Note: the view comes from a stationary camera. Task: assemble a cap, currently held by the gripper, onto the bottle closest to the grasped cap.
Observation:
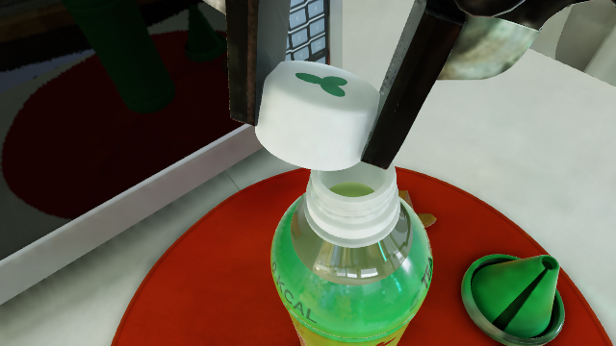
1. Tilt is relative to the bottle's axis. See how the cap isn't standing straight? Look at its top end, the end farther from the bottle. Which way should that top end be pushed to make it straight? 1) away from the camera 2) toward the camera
2
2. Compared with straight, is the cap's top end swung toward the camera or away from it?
The top end is swung away from the camera.
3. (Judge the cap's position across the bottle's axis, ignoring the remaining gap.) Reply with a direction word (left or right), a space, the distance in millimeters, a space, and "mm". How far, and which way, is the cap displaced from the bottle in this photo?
left 12 mm
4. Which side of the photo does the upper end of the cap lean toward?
The right.
